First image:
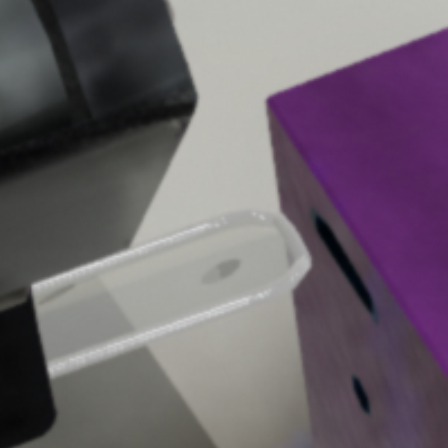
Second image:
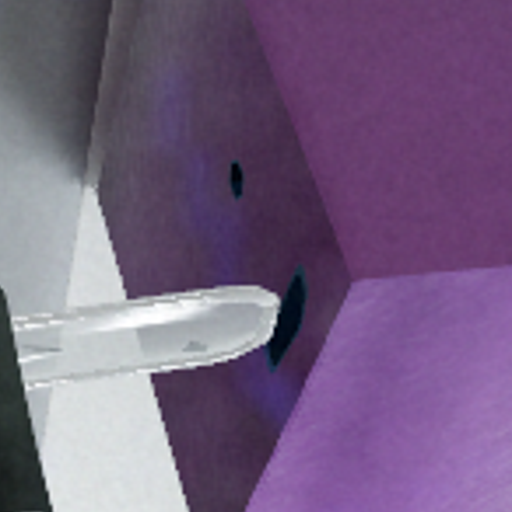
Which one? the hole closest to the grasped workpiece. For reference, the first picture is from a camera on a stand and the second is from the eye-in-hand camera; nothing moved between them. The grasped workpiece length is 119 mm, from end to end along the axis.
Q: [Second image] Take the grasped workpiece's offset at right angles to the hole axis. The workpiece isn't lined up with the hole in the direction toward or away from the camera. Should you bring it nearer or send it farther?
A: Farther
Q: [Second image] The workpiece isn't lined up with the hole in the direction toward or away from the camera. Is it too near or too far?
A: Too near
